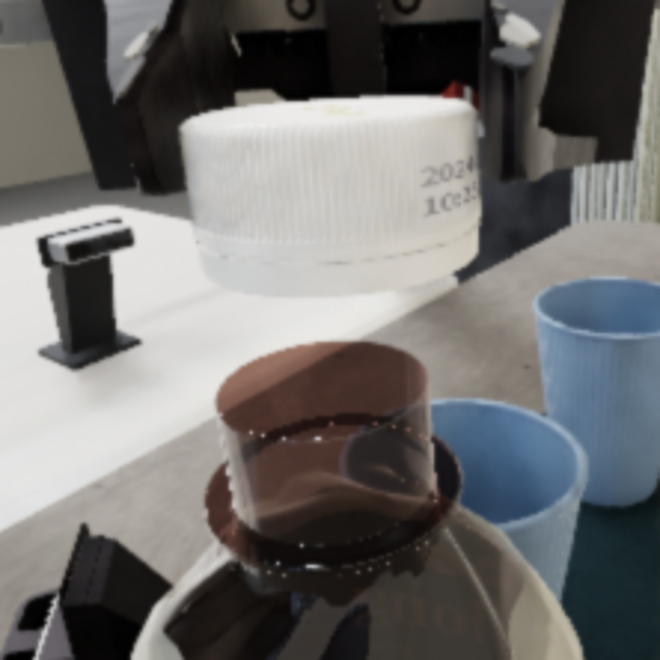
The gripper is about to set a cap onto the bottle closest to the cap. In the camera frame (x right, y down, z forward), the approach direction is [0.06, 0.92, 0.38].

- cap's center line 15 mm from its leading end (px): [329, 110]
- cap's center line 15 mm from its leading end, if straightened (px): [328, 110]
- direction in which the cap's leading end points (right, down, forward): [0.05, 0.93, 0.37]
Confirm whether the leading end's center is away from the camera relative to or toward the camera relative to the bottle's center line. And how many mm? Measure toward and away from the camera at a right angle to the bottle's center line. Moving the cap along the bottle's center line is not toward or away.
away, 2 mm
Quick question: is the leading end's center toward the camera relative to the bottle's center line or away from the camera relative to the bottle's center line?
away
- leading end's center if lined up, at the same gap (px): [309, 259]
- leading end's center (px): [341, 252]
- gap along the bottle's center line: 15 mm
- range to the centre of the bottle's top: 8.0 cm
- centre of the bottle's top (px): [322, 382]
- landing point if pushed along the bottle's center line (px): [352, 372]
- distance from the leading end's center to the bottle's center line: 4 mm
